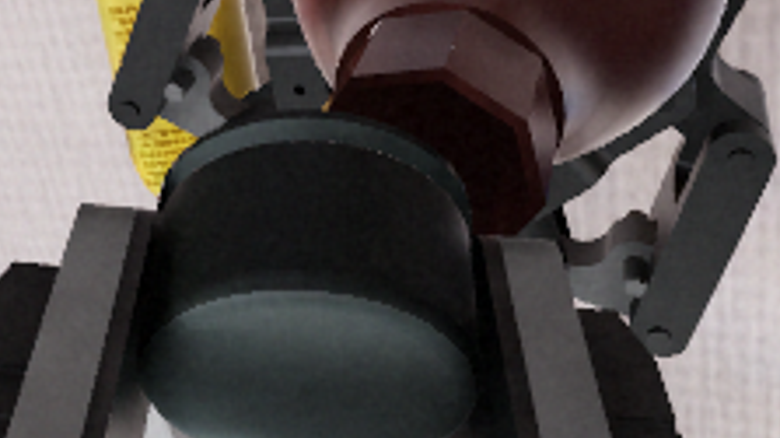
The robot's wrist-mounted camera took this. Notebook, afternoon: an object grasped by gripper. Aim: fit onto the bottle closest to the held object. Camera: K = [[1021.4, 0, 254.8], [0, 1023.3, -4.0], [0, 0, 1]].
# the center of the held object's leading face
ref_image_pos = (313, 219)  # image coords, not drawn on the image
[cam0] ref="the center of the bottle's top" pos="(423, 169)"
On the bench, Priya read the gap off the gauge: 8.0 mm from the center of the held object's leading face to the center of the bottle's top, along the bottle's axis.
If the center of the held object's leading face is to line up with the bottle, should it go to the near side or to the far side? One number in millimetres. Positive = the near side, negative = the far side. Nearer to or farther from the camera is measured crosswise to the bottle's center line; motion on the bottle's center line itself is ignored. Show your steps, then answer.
Leading end at (313, 219), bottle at (423, 169)
Gap along the axis ≈ 8.0 mm
Pushed straight on, it lands at (334, 170)
Its miss has a component of 33.2 px to the far side
Scale that way ≈ 7.92 px/mm
Offset = 33.2 / 7.92 = 4.2 mm
So: 4.2
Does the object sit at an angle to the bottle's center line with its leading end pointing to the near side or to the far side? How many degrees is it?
9° to the near side
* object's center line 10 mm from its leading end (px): (309, 310)
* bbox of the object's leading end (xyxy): [159, 109, 471, 309]
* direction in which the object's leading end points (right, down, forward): [0.08, -0.63, 0.77]
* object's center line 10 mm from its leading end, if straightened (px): (281, 290)
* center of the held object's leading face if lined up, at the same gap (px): (407, 220)
